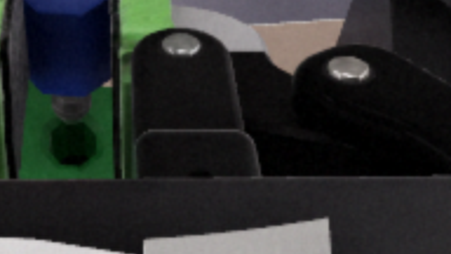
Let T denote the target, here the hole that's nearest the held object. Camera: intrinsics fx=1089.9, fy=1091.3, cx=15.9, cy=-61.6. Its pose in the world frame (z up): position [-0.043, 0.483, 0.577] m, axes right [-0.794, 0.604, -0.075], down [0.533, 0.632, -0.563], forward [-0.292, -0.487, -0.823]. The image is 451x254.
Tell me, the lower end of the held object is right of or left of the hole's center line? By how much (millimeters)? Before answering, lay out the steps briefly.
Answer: Leading end at (72, 116), hole at (72, 139)
Gap along the axis ≈ 16.4 mm
Pushed straight in, it lands at (74, 153)
Its miss has a component of 1.2 px right
Scale that way ≈ 5.29 px/mm
Offset = 1.2 / 5.29 = 0.2 mm
So: 0.2 mm right

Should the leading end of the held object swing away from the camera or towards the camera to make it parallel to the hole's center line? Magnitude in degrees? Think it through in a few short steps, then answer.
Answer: If it were straight, the held object would be seen about 25° from end-on
It's seen about 34° from end-on
Its top leans 34 - 25 = 9° away from the camera, so its leading end points towards the camera
So: 9° away

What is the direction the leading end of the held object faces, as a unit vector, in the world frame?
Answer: [0.10, 0.12, -0.99]

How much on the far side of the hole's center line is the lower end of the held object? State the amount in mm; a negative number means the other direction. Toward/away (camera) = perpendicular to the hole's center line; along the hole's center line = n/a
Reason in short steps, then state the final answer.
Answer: Leading end at (72, 116), hole at (72, 139)
Gap along the axis ≈ 16.4 mm
Pushed straight in, it lands at (74, 153)
Its miss has a component of 14.1 px towards the camera
Scale that way ≈ 4.94 px/mm
Offset = 14.1 / 4.94 = 2.9 mm
So: -2.9

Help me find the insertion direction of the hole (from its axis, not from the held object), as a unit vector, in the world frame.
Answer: [0.00, 0.00, -1.00]

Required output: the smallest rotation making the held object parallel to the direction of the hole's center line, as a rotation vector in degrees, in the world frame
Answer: [-7, 6, 0]

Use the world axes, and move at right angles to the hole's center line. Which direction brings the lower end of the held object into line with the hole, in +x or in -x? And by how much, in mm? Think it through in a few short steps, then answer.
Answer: Move right ≈ -0.2 mm, along [-0.82, 0.57, 0.00]
Move away from the camera ≈ 2.8 mm, along [-0.57, -0.82, 0.00]
x: -0.2 × -0.82 + 2.8 × -0.57 = -1.4 mm
So: 1.4 mm -x

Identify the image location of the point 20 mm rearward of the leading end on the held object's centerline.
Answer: (68, 46)

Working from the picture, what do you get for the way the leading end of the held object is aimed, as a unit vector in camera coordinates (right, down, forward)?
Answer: [0.06, 0.68, 0.73]

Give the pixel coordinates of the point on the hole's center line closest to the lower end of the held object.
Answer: (69, 101)

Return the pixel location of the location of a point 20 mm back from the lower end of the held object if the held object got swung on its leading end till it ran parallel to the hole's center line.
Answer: (67, 63)
